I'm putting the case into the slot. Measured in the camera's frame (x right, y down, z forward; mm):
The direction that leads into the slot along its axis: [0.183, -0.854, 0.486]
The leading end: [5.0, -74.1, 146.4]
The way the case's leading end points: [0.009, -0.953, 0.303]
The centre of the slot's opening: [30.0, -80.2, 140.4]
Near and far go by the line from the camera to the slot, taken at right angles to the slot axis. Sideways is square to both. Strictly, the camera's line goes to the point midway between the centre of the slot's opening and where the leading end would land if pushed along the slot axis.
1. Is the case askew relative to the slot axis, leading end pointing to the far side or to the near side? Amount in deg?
11° to the near side

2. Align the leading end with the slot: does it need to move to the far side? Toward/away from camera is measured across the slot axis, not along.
No

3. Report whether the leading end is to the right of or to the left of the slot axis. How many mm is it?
23 mm left

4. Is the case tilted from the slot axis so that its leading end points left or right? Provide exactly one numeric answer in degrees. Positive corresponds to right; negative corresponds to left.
-11
